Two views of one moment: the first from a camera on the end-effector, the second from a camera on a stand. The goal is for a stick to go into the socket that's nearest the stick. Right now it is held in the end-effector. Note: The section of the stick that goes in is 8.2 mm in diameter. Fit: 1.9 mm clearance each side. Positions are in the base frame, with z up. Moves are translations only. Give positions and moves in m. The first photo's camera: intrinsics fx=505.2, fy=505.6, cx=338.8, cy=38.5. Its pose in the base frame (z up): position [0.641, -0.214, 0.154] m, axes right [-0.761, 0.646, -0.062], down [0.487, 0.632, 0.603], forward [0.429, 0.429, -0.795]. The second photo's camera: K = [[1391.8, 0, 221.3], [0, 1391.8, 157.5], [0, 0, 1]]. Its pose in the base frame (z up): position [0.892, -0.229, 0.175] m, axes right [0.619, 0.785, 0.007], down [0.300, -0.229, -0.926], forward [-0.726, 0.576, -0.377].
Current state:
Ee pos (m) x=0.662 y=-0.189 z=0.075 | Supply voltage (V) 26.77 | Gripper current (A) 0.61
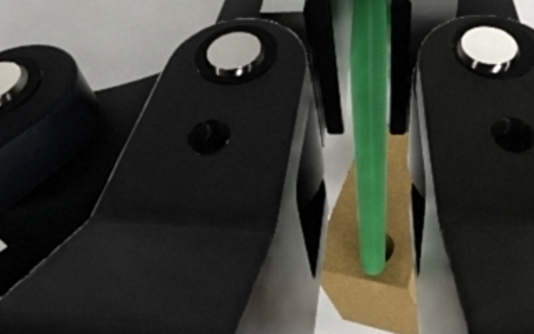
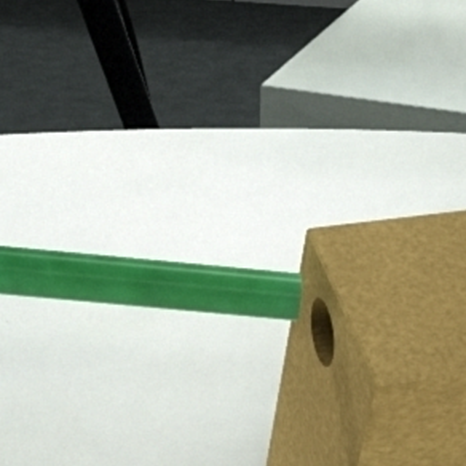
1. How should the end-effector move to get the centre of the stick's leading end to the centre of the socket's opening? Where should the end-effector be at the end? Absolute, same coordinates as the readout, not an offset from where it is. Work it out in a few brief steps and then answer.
Now at x=0.662 y=-0.189 z=0.075
Move by x=0.001 y=0.004 z=-0.008
x: 0.662 + 0.001 = 0.663
y: -0.189 + 0.004 = -0.185
z: 0.075 - 0.008 = 0.067
Answer: x=0.663 y=-0.185 z=0.067
